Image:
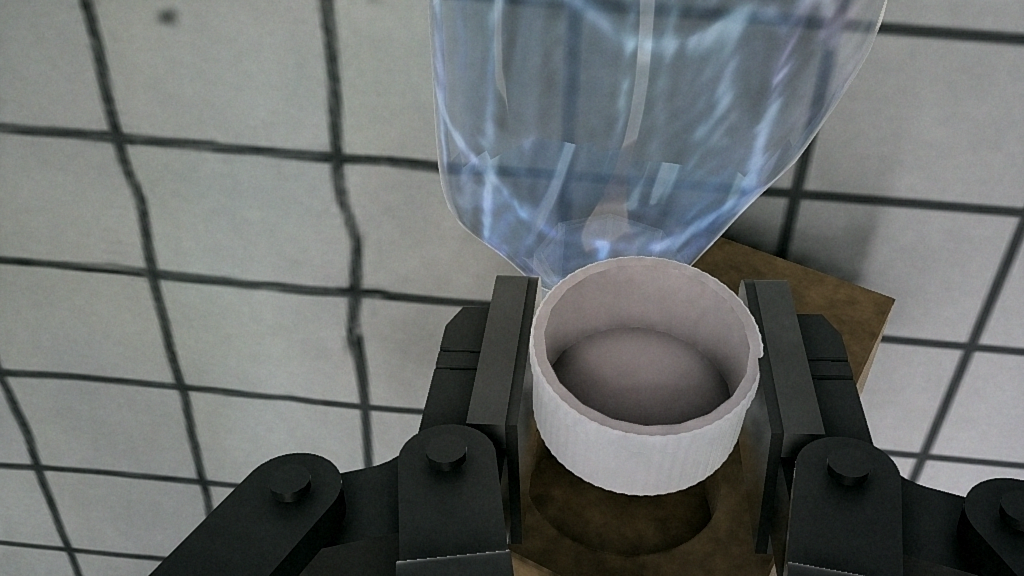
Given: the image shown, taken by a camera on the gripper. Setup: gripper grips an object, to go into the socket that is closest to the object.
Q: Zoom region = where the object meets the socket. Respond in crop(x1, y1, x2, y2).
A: crop(370, 126, 820, 576)
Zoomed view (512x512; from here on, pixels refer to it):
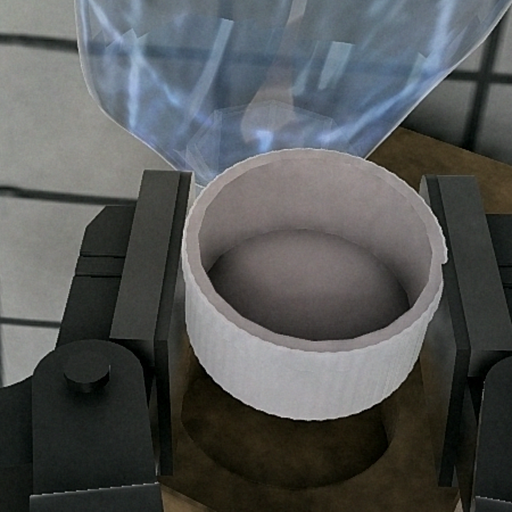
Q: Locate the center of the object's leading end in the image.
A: [302, 321]
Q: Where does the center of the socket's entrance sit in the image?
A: [286, 394]
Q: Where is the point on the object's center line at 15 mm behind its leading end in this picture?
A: [313, 251]
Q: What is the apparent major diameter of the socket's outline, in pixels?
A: 227 px
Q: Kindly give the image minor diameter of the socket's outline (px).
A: 174 px
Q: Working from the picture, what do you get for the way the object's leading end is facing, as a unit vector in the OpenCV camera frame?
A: [0.00, 0.66, 0.75]
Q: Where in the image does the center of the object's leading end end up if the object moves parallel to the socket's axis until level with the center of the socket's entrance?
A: [289, 405]
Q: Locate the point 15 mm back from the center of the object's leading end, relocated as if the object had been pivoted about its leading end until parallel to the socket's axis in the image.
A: [316, 238]
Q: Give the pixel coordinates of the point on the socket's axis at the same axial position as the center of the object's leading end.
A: [299, 310]
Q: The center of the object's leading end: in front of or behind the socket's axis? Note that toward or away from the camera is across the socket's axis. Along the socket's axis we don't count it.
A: in front
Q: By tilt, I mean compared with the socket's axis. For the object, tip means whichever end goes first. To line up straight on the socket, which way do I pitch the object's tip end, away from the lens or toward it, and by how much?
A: Toward the lens, 8°
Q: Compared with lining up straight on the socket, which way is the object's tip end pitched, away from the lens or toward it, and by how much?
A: Away from the lens, 8°
